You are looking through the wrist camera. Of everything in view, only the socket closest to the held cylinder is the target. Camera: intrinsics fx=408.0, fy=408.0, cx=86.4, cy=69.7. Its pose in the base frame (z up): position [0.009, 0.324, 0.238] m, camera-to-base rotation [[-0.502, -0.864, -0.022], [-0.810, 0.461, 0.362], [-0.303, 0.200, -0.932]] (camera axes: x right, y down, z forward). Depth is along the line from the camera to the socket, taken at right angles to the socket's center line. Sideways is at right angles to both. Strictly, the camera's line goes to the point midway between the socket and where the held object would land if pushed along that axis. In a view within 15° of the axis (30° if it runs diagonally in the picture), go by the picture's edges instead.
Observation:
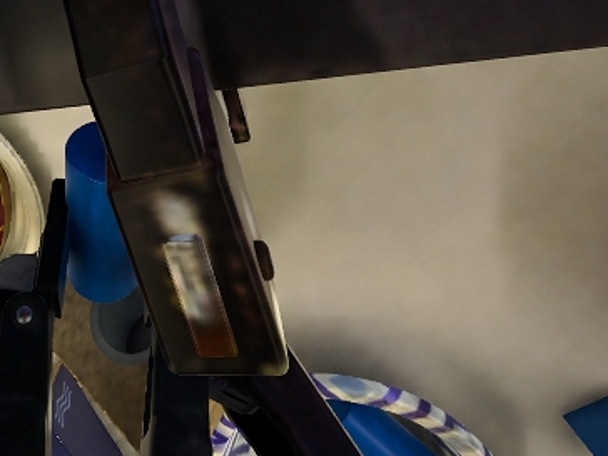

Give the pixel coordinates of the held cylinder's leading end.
x=103, y=266
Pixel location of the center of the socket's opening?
x=132, y=311
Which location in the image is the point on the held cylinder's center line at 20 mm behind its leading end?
x=105, y=232
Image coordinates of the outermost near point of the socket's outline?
x=155, y=343
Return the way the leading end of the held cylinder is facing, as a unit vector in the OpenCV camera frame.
[-0.02, 0.86, 0.52]
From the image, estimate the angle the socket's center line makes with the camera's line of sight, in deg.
30
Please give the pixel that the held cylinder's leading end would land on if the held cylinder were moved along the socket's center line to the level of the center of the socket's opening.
x=131, y=306
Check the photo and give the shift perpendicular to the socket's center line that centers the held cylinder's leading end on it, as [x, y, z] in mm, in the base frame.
[-0.9, 0.0, 1.8]
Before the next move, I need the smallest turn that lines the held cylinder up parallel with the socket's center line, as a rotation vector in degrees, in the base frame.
[-12, -4, 21]
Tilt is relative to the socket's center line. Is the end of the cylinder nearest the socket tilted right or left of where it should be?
left
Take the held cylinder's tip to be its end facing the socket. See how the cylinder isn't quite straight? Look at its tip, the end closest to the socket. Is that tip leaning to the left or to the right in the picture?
Left
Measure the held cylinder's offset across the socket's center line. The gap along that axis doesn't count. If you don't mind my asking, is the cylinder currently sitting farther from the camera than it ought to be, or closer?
farther
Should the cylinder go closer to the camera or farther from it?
Closer
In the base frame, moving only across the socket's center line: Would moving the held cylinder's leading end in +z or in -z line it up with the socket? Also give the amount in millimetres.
1.8 mm +z
